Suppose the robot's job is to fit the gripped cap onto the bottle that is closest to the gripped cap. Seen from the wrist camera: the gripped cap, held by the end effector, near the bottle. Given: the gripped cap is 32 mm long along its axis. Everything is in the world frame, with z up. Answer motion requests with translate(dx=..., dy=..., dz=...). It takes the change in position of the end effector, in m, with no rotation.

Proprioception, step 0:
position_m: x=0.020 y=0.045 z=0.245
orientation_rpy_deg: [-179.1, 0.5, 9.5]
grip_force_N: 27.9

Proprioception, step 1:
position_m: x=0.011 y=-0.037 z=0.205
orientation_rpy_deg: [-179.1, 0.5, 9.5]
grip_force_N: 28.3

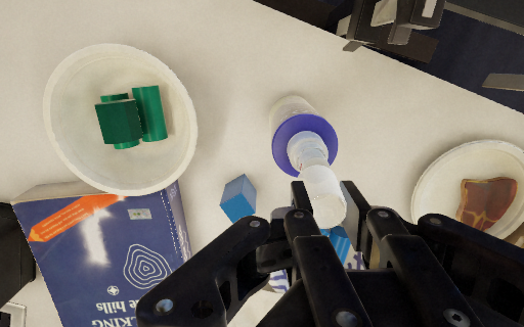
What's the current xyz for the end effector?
x=0.011 y=-0.037 z=0.205
